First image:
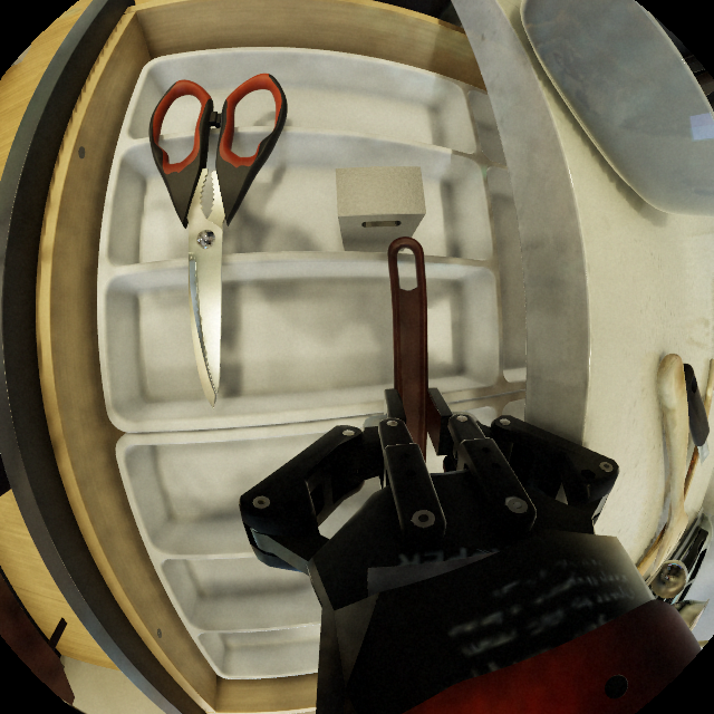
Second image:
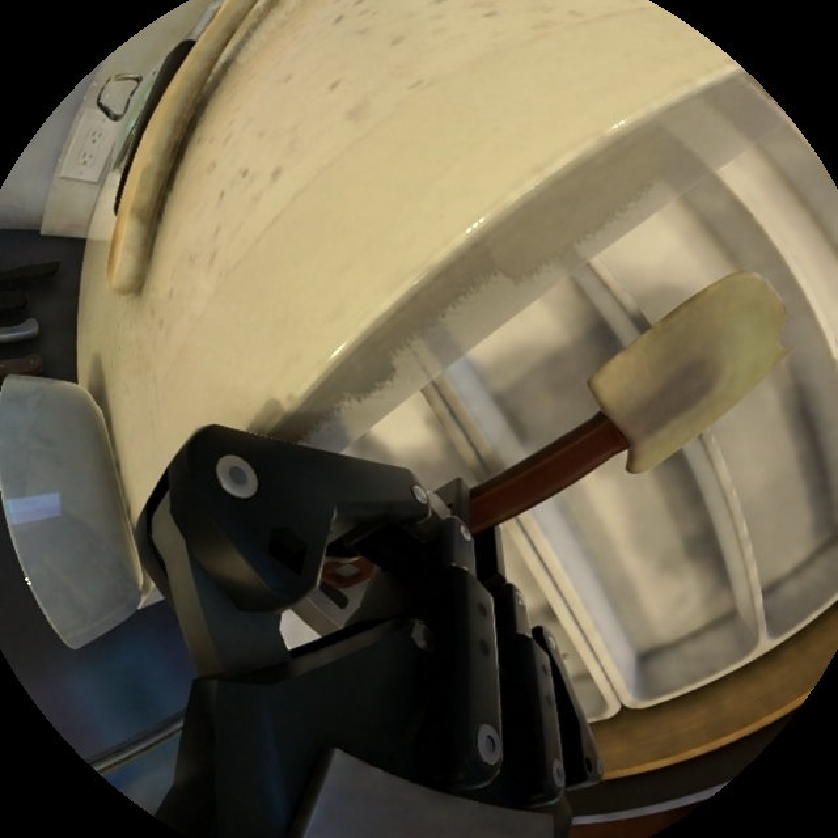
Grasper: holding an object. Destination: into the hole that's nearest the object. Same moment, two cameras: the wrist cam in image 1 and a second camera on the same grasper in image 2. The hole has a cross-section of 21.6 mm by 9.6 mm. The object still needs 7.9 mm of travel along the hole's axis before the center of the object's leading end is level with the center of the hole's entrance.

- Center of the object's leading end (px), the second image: (327, 578)
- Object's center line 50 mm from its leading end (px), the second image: (386, 553)
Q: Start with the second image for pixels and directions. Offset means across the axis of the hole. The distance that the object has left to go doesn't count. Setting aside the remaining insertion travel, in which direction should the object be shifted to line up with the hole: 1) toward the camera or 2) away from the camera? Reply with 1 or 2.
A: 2
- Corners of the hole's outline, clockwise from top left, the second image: (325, 576), (350, 600), (343, 611), (317, 587)
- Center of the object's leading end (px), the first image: (404, 236)
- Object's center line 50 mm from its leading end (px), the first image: (409, 328)
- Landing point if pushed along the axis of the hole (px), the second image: (320, 580)
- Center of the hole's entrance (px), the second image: (334, 594)
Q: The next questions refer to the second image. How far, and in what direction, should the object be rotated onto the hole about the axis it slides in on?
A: 8 degrees clockwise
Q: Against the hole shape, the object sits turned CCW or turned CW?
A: CCW
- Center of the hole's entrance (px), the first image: (381, 223)
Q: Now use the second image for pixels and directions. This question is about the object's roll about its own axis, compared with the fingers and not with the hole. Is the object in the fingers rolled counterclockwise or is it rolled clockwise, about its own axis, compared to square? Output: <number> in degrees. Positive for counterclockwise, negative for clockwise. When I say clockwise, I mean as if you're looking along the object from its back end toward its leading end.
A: 8
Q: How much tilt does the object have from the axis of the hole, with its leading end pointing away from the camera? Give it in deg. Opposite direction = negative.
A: -1
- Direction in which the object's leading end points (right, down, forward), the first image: [-0.05, -0.99, -0.10]
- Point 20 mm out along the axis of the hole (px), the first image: (384, 258)
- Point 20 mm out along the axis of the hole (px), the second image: (354, 587)
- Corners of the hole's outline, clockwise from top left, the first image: (361, 221), (402, 220), (400, 226), (361, 227)
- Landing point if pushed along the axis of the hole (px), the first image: (402, 223)
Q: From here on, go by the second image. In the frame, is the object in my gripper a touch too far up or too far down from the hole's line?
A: up
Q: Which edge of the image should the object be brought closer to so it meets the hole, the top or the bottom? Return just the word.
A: bottom
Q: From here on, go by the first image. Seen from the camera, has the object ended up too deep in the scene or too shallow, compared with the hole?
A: Too deep
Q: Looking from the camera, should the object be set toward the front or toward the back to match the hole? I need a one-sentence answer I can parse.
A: It should be set toward the front.
